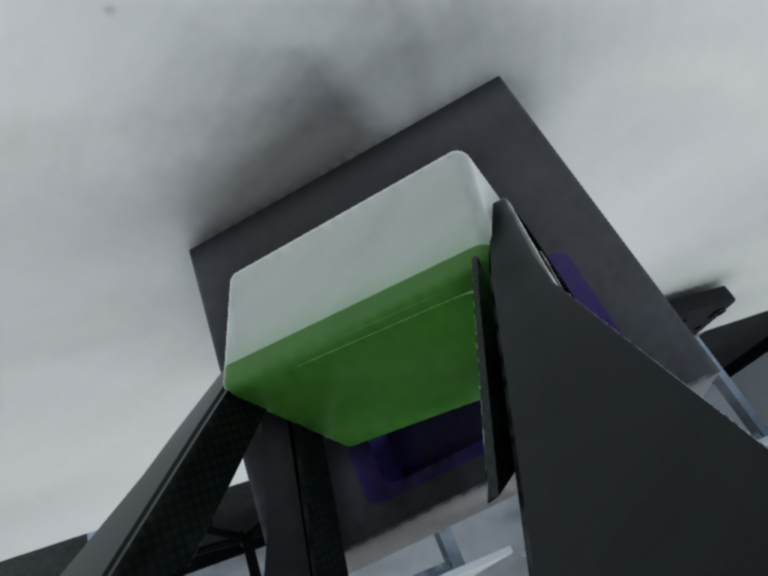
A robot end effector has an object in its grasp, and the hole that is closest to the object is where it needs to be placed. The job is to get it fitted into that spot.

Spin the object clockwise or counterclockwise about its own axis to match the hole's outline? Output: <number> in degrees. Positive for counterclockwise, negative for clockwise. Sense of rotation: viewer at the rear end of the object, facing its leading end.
11.6

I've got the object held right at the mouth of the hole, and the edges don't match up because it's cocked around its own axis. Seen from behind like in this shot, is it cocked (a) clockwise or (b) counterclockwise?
a
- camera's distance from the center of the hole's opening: 13.0 cm
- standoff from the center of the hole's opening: 8.1 mm
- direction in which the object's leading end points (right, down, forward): [0.55, 0.45, 0.70]
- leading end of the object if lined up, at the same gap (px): (462, 363)
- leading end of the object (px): (444, 355)

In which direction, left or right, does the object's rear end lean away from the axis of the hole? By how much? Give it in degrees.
left, 15.2°

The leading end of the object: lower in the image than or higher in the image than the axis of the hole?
higher

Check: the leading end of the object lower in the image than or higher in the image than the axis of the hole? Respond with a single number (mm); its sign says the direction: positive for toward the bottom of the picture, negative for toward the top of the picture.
-2.1
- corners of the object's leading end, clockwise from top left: (341, 346), (543, 255), (581, 366), (349, 450)
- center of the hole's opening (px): (469, 373)

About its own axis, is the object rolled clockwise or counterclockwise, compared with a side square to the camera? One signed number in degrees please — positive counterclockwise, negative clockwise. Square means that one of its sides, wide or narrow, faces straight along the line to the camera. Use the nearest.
-35.5

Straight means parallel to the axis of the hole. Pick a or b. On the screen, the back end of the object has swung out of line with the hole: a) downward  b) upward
b

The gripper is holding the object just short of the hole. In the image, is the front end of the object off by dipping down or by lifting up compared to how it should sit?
down

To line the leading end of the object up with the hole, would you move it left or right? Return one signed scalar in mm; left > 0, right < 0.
-3.8

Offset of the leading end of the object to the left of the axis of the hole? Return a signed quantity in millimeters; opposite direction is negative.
3.8
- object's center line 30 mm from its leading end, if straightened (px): (403, 302)
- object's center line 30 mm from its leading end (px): (361, 290)
